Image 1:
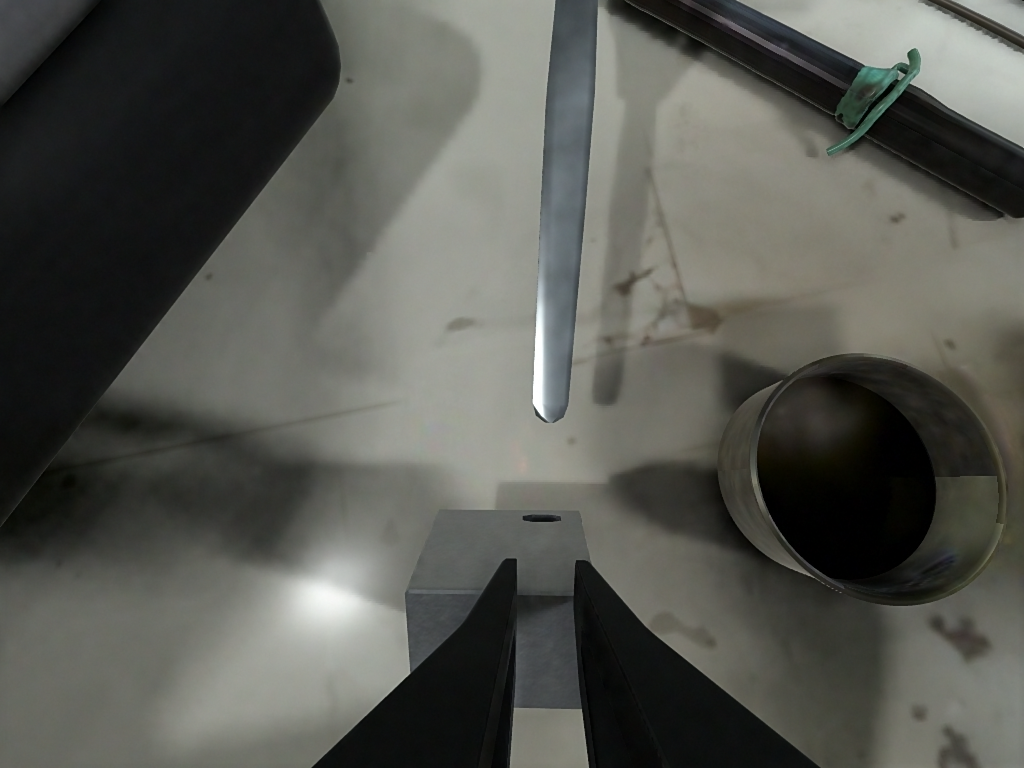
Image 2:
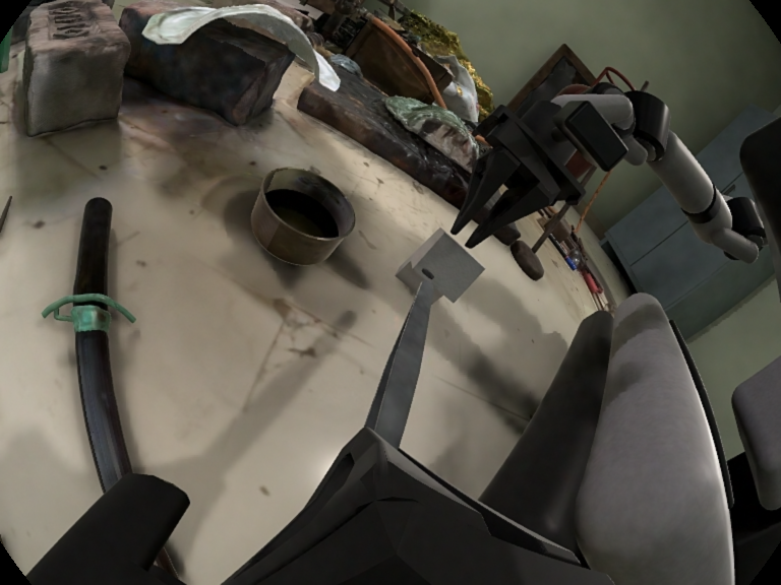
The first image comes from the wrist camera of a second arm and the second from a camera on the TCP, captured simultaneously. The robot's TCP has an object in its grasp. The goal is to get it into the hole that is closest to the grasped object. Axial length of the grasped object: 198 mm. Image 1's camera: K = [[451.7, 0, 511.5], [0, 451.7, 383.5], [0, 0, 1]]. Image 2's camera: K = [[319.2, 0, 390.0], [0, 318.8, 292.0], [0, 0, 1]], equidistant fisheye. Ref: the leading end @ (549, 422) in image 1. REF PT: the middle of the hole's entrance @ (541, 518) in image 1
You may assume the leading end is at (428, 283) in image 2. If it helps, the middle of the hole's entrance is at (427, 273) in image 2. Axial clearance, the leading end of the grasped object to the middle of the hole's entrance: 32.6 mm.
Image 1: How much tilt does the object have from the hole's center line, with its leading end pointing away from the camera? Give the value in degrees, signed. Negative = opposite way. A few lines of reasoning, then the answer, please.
If it were straight, the object would be seen about 73° from end-on
It's seen about 85° from end-on
Its back end leans 85 - 73 = 12° away from the camera, so its leading end points towards the camera
Answer: -12
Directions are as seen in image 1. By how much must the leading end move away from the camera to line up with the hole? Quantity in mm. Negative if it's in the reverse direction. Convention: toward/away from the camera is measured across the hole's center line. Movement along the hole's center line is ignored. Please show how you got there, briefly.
Image 1: leading end at (549, 422), hole at (541, 518)
Image 2: leading end at (428, 283), hole at (427, 273)
Let g be the gap along the axis, d the offset away from image 1's camera, and s the offset to the right in image 1
s ≈ 2.2 mm
In image 1 it looks 29.2 mm out along the axis: 0.87 g + 0.48 d = 29.2
In image 2 it looks -2.2 mm across the axis (right is positive): -0.88 d - 0.48 s = -2.2
Solving: g = 32.8 mm, d = 1.3 mm
Answer: -1.3
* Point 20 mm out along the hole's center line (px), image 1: (542, 461)
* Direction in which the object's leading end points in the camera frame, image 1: [-0.06, 1.00, 0.00]
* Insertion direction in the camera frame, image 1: [0.01, 0.98, 0.22]
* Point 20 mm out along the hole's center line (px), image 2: (430, 280)
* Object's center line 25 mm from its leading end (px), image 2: (424, 297)
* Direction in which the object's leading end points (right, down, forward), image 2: [0.22, -0.41, 0.88]
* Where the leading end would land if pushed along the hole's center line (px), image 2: (425, 273)
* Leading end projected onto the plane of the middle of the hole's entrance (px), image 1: (548, 516)
